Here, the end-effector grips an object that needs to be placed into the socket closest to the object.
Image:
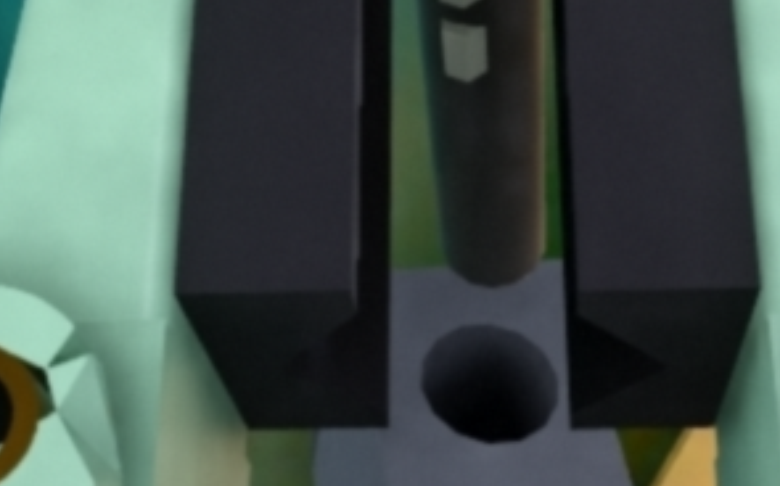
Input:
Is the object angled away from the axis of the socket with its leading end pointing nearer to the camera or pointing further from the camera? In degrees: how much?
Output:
10° further
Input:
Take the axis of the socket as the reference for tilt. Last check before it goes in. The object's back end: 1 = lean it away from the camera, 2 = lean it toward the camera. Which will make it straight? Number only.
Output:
1
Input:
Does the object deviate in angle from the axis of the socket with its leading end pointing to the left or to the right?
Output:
right
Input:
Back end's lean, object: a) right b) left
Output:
b
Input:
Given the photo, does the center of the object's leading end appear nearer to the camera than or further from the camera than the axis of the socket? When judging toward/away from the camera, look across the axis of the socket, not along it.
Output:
nearer
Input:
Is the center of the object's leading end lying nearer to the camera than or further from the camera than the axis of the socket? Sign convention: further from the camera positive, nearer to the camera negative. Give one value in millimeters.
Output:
-0.9
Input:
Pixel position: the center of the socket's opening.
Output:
[489, 382]
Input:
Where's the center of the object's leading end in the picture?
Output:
[493, 248]
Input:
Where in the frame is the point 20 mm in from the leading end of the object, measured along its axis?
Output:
[487, 134]
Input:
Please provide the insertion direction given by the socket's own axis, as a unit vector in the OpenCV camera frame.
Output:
[-0.13, 0.71, 0.70]
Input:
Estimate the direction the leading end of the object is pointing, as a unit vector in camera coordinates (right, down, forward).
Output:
[0.06, 0.62, 0.79]
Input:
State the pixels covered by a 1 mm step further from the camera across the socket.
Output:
7.6
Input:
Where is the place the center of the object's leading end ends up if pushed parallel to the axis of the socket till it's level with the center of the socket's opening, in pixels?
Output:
[458, 379]
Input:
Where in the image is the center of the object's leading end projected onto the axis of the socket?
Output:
[527, 250]
